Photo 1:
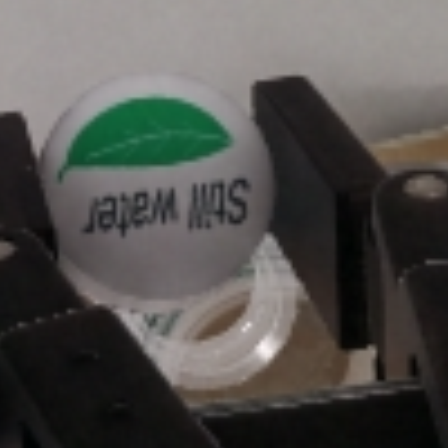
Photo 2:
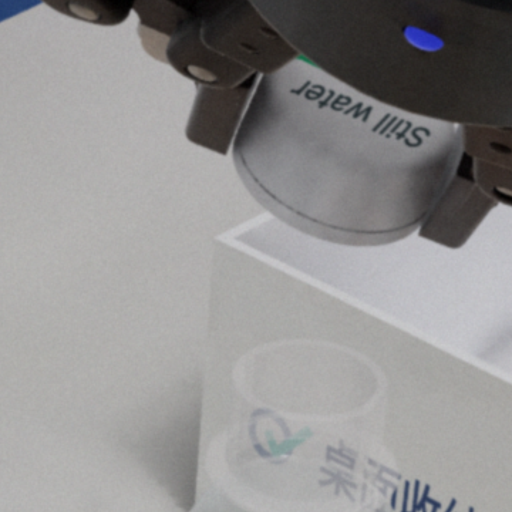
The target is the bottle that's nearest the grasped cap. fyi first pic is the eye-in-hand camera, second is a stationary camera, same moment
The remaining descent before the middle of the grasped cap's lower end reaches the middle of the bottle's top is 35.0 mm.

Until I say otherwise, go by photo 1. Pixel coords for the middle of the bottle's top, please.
(187, 276)
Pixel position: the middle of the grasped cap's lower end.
(144, 200)
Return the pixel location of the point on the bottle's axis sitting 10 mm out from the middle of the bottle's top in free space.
(178, 264)
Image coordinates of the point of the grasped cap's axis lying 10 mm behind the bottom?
(152, 188)
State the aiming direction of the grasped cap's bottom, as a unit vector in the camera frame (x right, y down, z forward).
[0.06, 0.21, 0.98]
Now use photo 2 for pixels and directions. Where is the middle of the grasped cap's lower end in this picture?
(330, 176)
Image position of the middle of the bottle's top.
(310, 378)
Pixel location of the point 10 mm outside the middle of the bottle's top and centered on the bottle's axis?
(315, 326)
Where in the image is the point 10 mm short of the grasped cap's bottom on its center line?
(350, 129)
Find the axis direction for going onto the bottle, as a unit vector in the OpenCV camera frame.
[-0.11, 0.82, 0.56]
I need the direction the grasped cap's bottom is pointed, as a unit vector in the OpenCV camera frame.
[-0.34, 0.68, 0.65]
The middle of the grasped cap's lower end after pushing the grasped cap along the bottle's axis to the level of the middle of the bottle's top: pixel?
(313, 364)
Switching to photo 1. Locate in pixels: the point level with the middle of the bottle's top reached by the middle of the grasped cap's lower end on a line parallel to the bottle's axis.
(180, 250)
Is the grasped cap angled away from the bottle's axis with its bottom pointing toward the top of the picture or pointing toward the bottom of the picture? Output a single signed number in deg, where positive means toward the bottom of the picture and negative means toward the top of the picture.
-6
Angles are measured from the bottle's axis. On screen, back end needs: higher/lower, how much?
Higher, 6°
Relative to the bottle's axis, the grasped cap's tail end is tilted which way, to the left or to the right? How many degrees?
Right, 15°
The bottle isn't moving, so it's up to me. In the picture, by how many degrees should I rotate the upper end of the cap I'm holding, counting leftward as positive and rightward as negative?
15°
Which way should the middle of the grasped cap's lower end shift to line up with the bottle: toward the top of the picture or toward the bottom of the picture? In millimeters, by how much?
Down, 4.3 mm
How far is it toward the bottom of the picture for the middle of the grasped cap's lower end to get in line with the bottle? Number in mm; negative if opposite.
4.3
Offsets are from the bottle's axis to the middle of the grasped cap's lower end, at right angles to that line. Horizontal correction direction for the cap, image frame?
right
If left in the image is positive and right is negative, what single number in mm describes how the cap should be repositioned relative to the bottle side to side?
-0.8 mm
